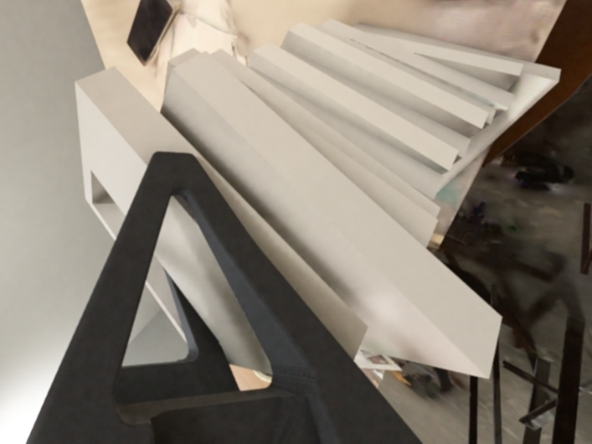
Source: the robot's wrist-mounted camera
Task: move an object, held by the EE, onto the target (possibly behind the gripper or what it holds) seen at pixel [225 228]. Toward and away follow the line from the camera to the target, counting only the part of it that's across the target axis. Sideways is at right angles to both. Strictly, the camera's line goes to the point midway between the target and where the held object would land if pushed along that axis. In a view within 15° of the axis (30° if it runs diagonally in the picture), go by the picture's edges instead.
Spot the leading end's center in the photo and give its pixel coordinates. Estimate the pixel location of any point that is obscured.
(174, 221)
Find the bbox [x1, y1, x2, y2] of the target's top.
[139, 67, 491, 381]
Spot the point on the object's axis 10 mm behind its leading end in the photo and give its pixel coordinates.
(160, 233)
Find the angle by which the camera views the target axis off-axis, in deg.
66°
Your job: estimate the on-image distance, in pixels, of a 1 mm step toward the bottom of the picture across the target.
2.2
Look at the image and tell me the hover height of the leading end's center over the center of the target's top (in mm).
15.1 mm
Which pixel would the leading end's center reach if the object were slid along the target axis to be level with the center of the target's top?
(194, 203)
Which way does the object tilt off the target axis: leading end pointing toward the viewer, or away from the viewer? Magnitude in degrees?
Away, 4°
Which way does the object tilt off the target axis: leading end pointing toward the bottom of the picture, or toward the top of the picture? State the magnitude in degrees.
Down, 1°
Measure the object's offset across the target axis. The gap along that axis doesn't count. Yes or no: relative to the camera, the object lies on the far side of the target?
Yes
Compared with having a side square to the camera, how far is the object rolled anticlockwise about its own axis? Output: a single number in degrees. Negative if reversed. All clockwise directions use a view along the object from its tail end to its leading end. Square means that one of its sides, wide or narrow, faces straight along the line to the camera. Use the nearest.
+5
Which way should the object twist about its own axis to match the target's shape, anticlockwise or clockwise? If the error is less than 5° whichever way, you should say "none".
none
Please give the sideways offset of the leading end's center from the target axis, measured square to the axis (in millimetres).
21.4 mm
